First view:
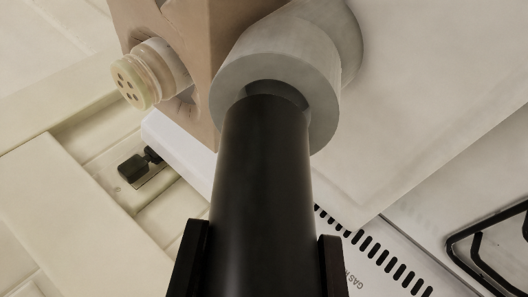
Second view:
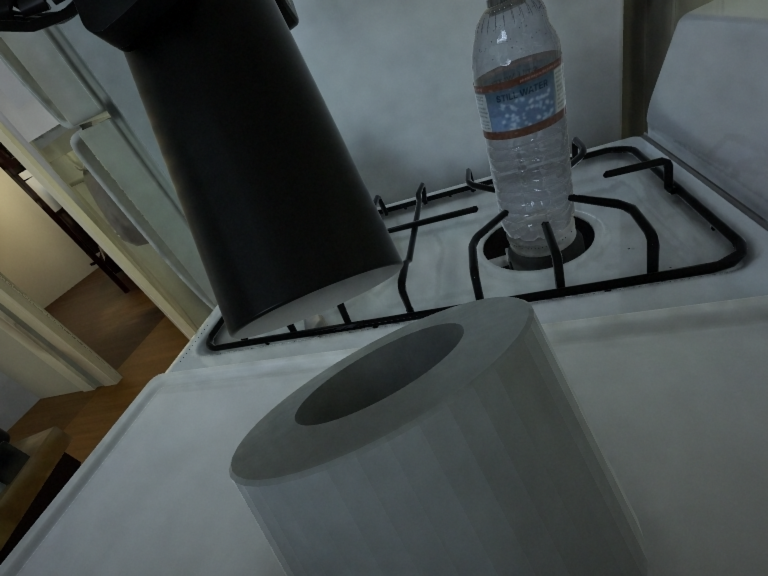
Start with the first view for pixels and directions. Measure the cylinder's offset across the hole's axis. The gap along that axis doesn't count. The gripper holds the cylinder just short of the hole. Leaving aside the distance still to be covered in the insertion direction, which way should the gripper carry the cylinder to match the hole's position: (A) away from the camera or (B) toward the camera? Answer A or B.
A

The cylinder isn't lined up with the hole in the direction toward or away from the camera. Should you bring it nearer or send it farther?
Farther

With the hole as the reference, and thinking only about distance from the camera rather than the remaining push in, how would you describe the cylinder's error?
Closer to the camera than the target

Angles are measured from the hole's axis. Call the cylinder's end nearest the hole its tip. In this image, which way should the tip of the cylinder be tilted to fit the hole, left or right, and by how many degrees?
Right, 9.3 degrees

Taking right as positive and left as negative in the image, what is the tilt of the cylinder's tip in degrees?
-9.3°

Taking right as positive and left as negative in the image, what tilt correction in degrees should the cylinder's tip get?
9.3°
